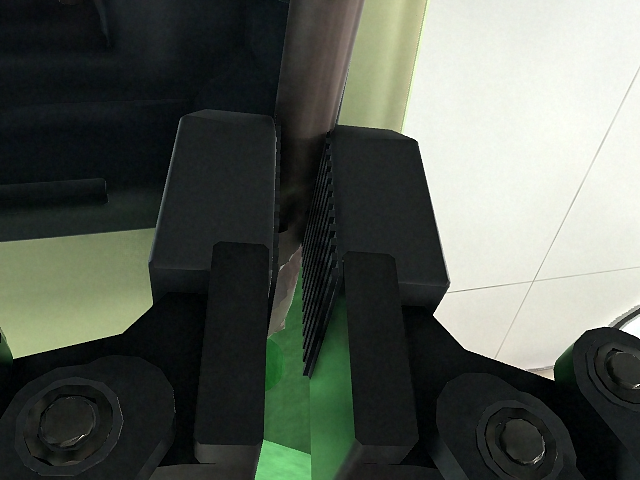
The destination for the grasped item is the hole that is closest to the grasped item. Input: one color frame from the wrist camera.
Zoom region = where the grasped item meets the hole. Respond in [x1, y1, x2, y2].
[100, 60, 480, 440]
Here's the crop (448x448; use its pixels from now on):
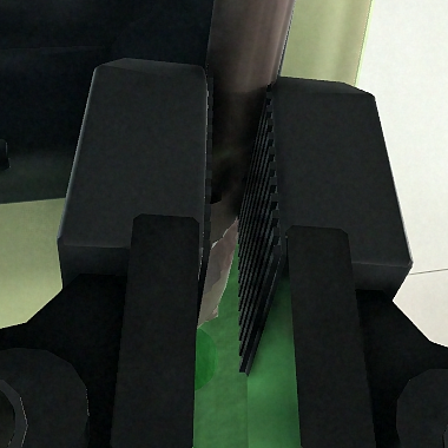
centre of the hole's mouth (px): (175, 357)
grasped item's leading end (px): (193, 321)
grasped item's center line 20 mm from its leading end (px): (213, 215)
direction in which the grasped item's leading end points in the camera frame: [-0.17, 0.63, 0.76]
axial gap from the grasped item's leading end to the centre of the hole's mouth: 5.3 mm
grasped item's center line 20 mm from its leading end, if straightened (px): (200, 201)
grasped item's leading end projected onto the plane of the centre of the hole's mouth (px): (192, 346)
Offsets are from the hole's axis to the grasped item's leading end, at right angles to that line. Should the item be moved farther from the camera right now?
No
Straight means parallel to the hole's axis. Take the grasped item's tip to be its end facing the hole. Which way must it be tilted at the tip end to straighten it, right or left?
right
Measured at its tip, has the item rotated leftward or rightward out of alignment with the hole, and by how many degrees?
Leftward, 4°
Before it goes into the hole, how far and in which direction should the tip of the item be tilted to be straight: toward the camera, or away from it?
5° toward the camera
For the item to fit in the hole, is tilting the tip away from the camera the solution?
No
